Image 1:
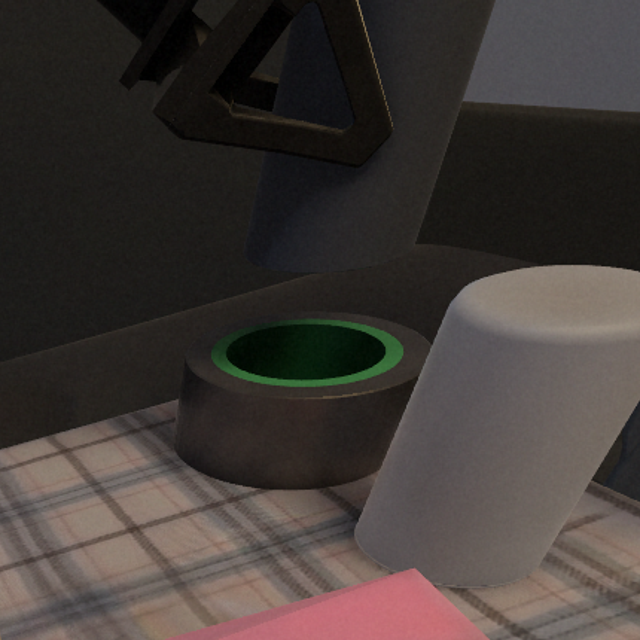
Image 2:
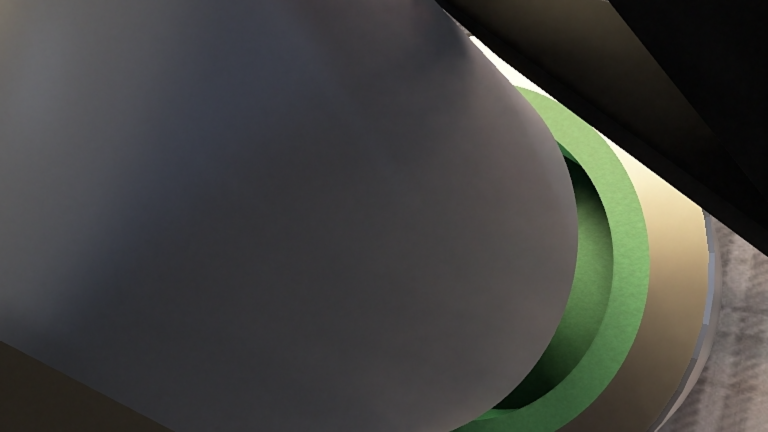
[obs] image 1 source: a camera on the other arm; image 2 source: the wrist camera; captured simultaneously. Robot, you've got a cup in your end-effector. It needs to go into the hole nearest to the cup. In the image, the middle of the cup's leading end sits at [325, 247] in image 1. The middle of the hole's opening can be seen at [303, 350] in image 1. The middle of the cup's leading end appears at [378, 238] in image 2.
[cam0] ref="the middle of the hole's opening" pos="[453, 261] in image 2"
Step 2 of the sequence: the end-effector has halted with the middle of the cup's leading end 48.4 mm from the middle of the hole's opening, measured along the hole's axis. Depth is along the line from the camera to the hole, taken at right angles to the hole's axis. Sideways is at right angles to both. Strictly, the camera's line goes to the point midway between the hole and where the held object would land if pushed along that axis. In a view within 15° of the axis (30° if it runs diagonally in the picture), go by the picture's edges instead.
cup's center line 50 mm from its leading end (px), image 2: [206, 185]
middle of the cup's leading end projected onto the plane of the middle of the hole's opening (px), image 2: [467, 262]
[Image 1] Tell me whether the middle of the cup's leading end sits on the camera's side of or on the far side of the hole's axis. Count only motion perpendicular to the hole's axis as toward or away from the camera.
camera's side
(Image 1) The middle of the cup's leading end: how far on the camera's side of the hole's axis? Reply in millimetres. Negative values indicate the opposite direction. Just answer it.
2.4
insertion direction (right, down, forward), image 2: [0.43, 0.15, 0.89]
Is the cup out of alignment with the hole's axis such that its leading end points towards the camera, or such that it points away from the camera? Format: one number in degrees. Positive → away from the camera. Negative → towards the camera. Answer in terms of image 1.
1
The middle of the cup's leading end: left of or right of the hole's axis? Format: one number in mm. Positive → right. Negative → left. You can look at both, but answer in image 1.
-2.5
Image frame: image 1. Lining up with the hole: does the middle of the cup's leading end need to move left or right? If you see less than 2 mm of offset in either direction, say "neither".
right
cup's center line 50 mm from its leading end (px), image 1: [361, 113]
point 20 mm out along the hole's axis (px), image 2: [421, 252]
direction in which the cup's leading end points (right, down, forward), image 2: [0.42, 0.16, 0.89]
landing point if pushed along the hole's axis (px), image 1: [297, 352]
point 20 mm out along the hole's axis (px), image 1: [314, 309]
